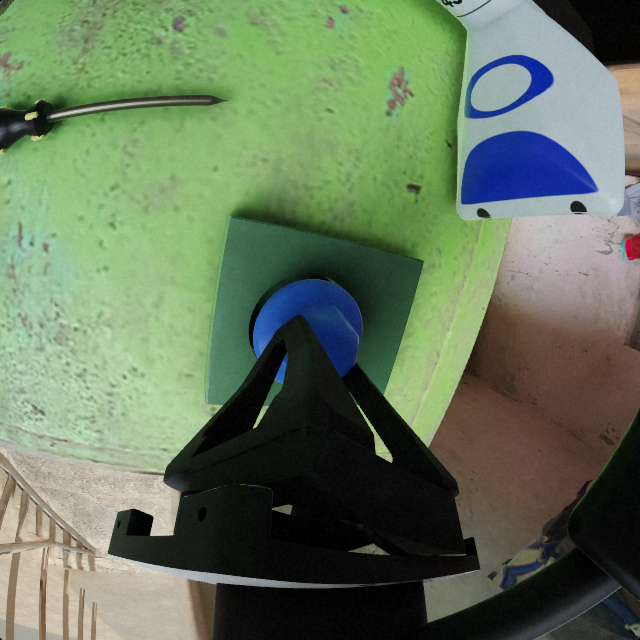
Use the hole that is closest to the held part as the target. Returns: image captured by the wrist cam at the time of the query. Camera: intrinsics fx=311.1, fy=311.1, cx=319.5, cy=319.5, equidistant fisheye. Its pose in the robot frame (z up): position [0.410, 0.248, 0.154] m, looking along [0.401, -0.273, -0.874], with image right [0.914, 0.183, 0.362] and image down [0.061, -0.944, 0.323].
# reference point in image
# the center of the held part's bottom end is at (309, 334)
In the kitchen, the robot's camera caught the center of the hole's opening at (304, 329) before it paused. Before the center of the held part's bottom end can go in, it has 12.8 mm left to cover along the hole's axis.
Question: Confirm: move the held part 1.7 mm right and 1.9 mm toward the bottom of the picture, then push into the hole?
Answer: Yes. It's already straight, so go ahead.
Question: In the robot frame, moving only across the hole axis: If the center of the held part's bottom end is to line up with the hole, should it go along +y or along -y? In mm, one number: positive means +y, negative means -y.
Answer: -1.5
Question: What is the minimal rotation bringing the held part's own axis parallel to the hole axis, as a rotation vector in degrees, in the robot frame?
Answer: [1, 1, 0]
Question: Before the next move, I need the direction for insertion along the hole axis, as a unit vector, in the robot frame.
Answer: [0.00, 0.00, -1.00]
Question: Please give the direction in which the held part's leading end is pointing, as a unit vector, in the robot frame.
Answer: [0.02, -0.01, -1.00]
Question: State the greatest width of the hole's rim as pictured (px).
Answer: 111
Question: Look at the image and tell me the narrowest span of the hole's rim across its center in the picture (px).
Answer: 98
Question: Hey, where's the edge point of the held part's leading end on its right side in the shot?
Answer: (360, 327)
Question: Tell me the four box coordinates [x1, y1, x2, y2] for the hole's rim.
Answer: [248, 273, 354, 378]
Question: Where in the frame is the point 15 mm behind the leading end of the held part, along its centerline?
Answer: (320, 346)
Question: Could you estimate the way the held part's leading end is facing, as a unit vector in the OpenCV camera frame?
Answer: [-0.35, -0.31, 0.88]
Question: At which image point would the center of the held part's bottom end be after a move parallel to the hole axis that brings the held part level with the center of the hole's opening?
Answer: (301, 326)
